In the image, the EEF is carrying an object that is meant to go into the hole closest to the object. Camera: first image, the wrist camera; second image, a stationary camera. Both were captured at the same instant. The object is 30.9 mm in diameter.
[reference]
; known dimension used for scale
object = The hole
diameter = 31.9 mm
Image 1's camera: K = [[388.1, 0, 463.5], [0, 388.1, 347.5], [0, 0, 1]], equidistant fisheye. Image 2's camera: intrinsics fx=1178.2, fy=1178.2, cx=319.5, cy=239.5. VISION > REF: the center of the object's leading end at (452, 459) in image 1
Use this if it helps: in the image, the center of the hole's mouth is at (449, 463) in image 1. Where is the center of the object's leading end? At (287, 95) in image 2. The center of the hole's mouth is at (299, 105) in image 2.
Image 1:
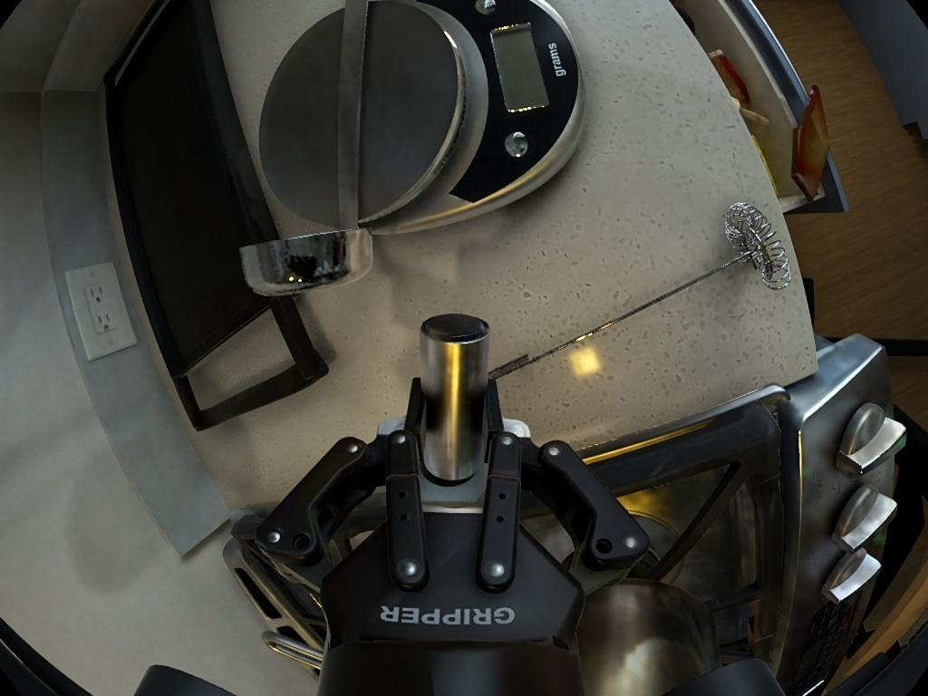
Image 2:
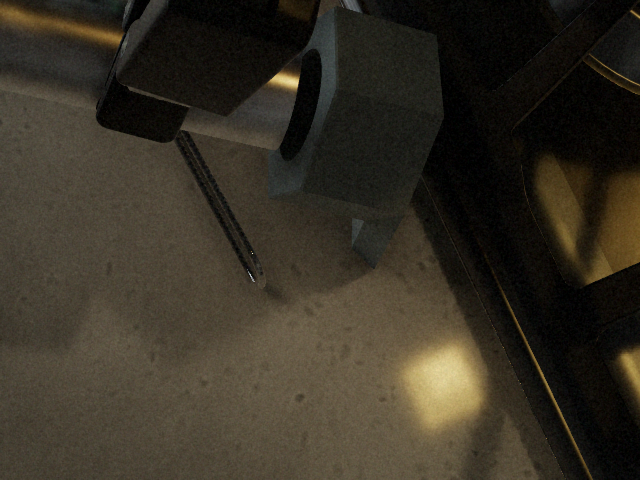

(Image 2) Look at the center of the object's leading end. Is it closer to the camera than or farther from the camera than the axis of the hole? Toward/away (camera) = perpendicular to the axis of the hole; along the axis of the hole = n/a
Farther
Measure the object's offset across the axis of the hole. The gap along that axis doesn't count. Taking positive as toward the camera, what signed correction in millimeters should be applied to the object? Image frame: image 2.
+1.3 mm
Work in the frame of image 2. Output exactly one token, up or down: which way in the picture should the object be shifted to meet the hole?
down
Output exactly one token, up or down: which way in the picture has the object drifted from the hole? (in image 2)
up
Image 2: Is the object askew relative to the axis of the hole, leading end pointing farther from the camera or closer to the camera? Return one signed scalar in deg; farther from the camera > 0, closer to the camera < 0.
-6
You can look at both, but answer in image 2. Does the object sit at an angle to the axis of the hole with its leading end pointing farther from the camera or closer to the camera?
Closer
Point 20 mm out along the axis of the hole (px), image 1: (447, 439)
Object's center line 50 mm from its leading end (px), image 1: (454, 382)
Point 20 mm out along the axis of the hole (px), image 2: (231, 87)
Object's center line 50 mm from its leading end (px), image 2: (106, 53)
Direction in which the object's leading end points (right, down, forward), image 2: [0.96, 0.20, 0.21]
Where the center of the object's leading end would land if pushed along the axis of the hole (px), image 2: (299, 99)
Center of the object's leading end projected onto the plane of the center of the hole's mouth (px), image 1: (452, 464)
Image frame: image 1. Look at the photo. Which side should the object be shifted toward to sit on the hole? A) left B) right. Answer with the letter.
A
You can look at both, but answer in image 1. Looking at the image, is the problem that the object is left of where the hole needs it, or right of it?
It's right of it.
